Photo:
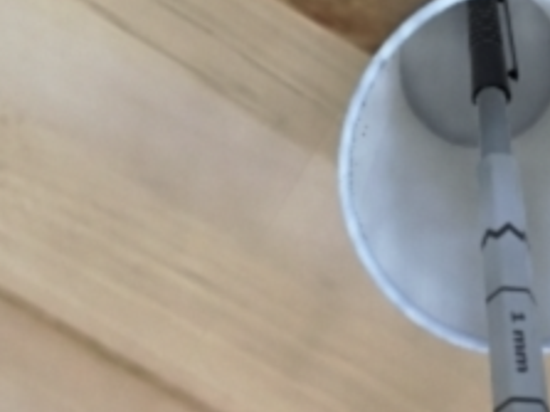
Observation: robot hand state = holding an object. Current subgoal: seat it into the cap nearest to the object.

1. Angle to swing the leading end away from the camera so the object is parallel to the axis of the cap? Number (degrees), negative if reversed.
-7
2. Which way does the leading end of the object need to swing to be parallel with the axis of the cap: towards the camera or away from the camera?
towards
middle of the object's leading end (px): (490, 98)
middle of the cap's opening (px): (491, 98)
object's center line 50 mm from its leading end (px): (505, 244)
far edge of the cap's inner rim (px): (492, 109)
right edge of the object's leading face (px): (505, 97)
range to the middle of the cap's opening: 22.9 cm
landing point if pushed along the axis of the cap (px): (490, 92)
